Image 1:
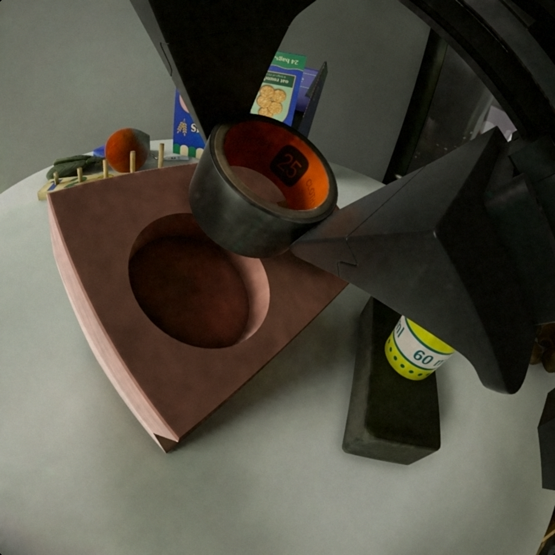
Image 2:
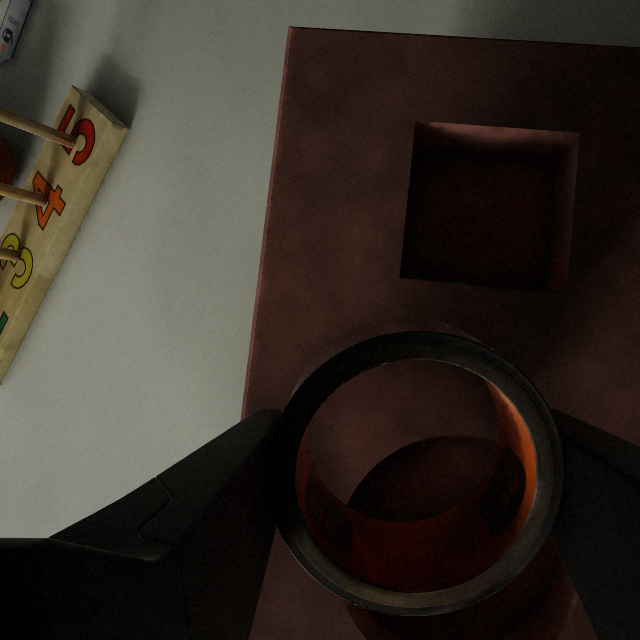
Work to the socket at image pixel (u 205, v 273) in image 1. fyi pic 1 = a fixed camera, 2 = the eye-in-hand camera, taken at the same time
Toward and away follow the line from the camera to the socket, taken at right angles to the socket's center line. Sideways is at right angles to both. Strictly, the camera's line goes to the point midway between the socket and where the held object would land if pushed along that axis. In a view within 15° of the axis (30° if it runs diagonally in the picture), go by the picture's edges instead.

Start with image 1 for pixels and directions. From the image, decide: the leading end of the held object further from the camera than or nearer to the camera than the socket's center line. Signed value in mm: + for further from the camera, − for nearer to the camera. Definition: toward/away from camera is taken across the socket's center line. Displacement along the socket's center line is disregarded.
29.6
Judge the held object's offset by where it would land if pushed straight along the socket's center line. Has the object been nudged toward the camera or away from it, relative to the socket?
Away from it
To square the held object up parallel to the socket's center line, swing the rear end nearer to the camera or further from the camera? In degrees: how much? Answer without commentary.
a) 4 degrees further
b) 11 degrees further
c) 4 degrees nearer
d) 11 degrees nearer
b
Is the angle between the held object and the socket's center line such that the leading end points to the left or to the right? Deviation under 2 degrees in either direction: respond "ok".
ok
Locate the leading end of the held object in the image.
(248, 203)
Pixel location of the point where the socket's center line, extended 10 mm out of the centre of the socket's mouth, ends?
(217, 258)
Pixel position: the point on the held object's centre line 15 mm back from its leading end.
(266, 180)
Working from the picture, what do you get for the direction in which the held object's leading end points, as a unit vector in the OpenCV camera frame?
[-0.49, 0.33, 0.81]
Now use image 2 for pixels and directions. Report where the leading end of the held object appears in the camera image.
(402, 431)
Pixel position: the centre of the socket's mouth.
(457, 557)
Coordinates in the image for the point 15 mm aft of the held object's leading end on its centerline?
(410, 456)
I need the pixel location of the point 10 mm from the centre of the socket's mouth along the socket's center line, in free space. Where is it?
(465, 572)
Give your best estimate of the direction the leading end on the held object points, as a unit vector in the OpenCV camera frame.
[0.05, -0.10, 0.99]
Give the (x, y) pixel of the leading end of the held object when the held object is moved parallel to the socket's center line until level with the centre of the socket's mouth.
(399, 426)
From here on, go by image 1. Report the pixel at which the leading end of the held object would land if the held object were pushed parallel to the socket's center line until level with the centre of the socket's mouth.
(233, 221)
